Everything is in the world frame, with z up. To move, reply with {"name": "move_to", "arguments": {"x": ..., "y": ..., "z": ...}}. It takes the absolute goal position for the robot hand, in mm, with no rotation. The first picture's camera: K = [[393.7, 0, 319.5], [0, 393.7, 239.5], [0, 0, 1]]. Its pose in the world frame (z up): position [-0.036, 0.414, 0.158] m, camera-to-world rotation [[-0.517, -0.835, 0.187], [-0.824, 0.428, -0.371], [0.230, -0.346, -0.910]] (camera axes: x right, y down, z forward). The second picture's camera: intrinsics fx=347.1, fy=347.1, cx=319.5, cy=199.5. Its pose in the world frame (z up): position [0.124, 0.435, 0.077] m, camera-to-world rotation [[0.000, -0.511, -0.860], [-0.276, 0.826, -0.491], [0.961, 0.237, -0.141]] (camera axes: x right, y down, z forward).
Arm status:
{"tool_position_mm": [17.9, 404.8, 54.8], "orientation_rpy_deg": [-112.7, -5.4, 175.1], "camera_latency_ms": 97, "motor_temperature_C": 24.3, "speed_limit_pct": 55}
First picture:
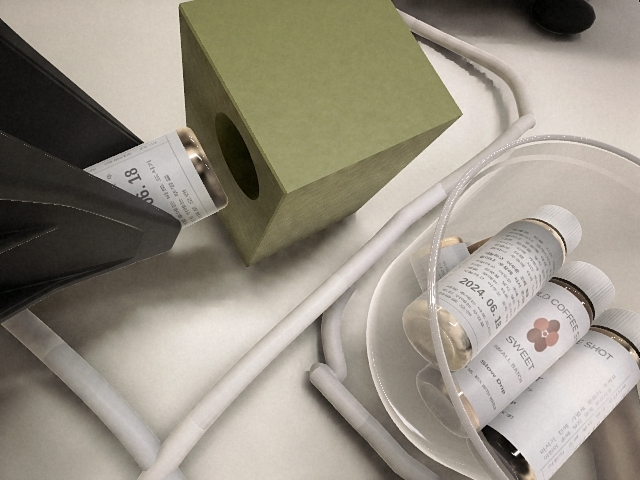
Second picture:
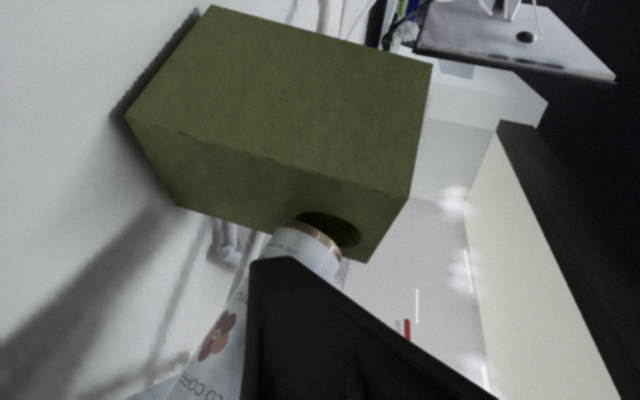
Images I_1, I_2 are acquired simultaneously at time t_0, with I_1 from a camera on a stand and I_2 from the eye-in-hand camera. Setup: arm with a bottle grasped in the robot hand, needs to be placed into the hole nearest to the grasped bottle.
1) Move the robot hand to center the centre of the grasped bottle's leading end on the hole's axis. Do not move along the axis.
{"name": "move_to", "arguments": {"x": 15.2, "y": 404.8, "z": 58.5}}
